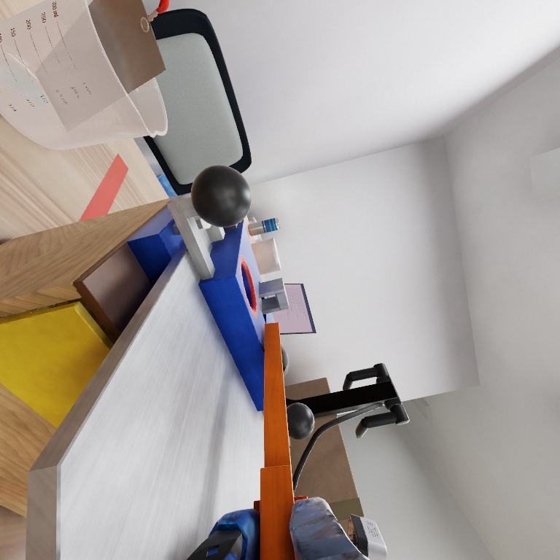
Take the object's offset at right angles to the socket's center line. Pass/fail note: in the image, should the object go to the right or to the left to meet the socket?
To the left
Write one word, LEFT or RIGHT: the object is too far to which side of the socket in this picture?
RIGHT
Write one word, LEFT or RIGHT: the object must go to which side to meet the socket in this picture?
LEFT
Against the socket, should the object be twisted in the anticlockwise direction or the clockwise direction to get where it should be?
anticlockwise
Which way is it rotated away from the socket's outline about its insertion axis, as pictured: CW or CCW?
CW
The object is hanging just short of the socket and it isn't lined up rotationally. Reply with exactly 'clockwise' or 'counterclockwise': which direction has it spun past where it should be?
clockwise
